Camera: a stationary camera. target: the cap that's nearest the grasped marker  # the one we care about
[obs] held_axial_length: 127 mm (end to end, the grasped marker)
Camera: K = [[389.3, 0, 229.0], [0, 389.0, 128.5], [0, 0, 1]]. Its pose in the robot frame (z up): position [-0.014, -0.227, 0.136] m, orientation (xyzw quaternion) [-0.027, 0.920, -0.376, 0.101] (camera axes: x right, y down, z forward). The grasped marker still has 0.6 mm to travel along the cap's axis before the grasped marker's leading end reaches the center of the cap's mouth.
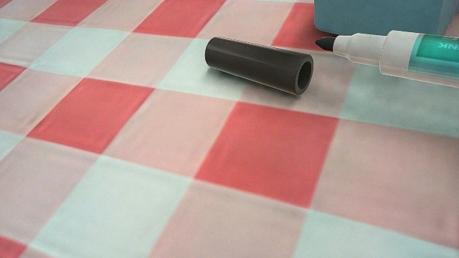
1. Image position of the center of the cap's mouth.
(304, 75)
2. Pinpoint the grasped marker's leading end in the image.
(315, 41)
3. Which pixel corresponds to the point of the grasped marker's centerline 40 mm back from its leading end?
(429, 58)
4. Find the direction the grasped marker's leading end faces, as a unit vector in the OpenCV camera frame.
[-0.80, -0.26, 0.54]
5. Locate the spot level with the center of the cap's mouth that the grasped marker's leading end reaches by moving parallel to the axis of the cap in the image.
(314, 41)
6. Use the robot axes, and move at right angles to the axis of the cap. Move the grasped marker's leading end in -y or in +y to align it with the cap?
+y
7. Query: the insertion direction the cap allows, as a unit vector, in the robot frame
[0.89, -0.46, 0.00]
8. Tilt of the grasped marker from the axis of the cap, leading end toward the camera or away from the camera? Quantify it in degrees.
Away, 1.6 degrees
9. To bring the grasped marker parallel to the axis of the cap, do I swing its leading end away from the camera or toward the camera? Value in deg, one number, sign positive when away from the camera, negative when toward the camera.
-1.6
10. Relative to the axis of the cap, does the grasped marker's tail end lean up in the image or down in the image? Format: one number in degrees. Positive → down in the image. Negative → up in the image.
-3.4
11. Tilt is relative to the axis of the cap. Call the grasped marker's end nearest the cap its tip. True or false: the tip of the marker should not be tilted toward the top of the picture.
False
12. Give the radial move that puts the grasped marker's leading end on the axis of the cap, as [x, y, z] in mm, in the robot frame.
[4.0, 7.7, -9.9]
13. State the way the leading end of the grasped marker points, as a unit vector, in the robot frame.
[0.89, -0.45, -0.06]
